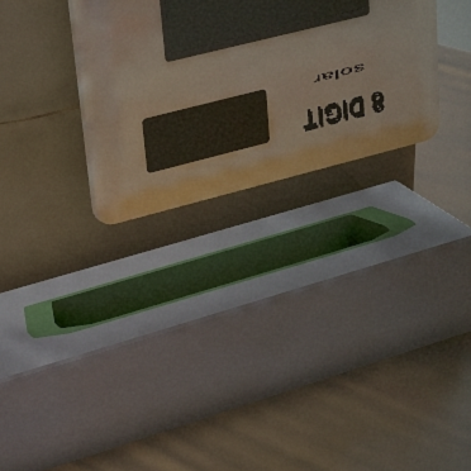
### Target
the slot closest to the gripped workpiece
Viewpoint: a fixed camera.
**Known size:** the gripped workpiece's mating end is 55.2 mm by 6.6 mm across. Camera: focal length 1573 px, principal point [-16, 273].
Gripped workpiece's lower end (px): [269, 178]
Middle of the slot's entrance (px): [221, 268]
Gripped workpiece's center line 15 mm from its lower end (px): [261, 75]
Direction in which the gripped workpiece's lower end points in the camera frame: [0.13, 0.92, 0.36]
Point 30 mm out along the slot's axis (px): [221, 86]
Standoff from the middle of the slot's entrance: 19.3 mm
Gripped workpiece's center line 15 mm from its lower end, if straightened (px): [271, 80]
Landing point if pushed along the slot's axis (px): [267, 296]

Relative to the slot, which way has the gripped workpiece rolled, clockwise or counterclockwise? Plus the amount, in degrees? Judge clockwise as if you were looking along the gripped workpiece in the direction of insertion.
1° clockwise

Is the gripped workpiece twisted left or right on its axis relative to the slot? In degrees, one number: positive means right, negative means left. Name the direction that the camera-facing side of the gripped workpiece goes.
-1

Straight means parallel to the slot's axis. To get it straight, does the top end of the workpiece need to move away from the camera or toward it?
Toward

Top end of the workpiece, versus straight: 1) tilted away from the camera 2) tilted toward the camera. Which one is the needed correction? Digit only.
2

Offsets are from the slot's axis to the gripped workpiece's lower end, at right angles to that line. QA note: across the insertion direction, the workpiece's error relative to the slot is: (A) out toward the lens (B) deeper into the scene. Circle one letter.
A

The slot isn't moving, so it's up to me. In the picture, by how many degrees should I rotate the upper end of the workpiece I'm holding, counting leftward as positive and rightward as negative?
-5°

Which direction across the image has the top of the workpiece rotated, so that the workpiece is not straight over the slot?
Left
